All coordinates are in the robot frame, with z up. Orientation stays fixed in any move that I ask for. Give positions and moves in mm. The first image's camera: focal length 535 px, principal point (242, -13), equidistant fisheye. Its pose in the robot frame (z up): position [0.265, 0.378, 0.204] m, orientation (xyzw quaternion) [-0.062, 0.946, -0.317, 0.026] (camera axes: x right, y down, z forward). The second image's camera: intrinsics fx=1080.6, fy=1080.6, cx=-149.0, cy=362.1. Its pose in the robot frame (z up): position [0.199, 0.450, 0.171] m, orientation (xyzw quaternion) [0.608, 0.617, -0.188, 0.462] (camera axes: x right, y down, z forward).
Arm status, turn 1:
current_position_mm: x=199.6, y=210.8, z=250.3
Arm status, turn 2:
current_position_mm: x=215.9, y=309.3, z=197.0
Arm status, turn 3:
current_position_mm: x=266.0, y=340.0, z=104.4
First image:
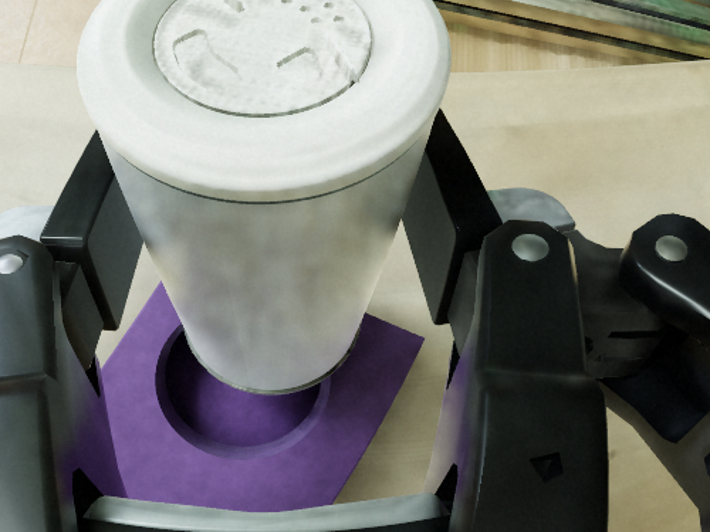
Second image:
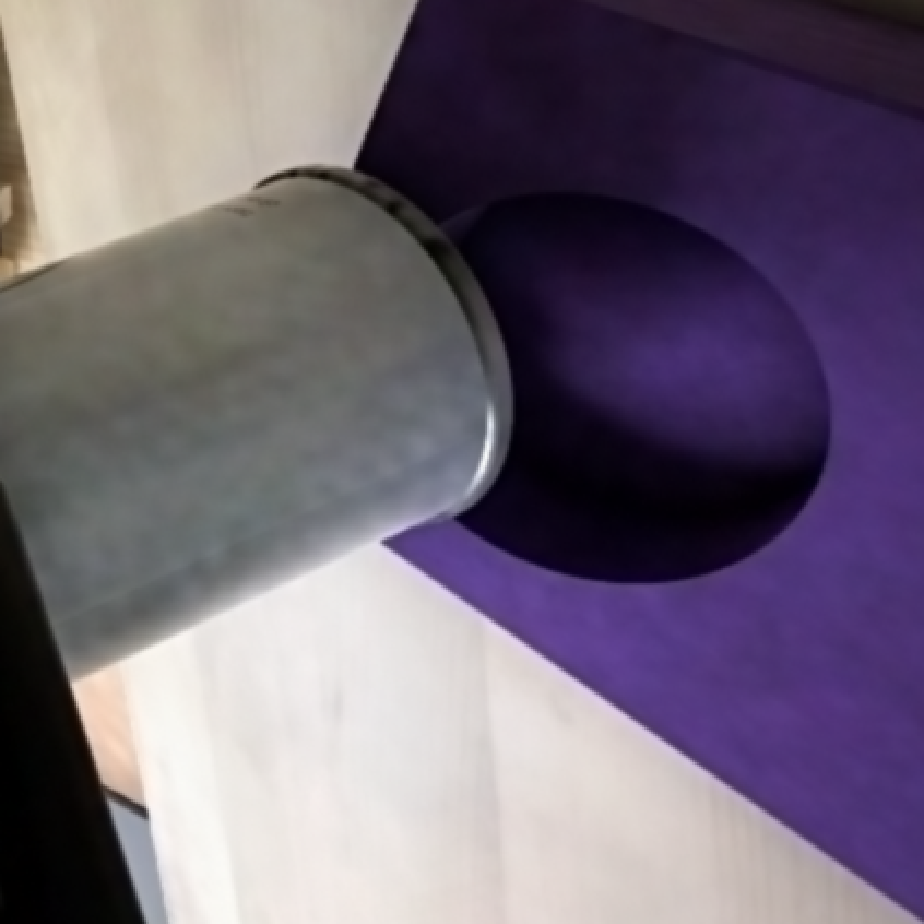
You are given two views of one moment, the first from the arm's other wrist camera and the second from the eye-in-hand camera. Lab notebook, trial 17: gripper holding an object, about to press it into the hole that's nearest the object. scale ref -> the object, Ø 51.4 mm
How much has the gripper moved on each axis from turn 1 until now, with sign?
x=66.4, y=129.2, z=-145.9
